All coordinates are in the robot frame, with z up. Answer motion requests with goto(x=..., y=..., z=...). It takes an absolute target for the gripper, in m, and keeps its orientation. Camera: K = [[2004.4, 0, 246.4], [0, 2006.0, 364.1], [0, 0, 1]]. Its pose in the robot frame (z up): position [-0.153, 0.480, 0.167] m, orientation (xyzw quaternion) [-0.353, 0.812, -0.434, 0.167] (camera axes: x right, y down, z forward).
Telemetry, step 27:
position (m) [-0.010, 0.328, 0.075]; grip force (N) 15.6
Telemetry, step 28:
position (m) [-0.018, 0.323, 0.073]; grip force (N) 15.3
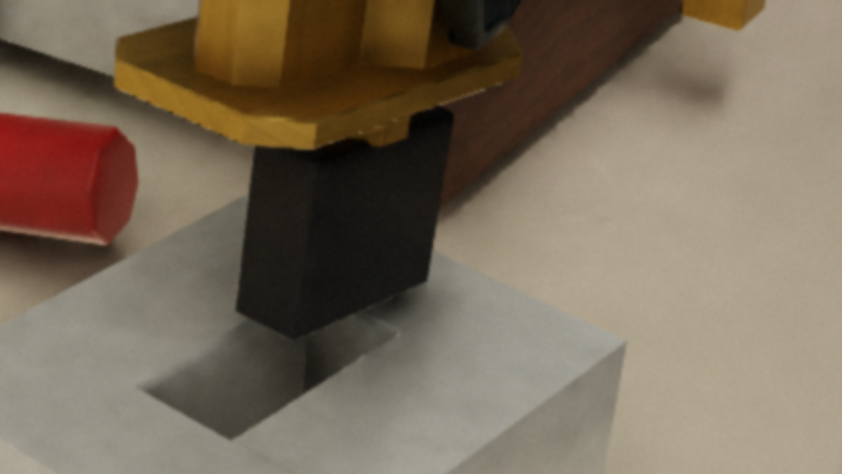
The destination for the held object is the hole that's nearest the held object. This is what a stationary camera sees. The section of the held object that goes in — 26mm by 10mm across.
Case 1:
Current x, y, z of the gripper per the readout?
[-0.018, 0.323, 0.073]

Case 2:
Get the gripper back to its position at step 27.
goto(x=-0.010, y=0.328, z=0.075)

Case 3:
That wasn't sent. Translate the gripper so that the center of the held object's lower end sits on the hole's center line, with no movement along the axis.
goto(x=-0.018, y=0.333, z=0.073)
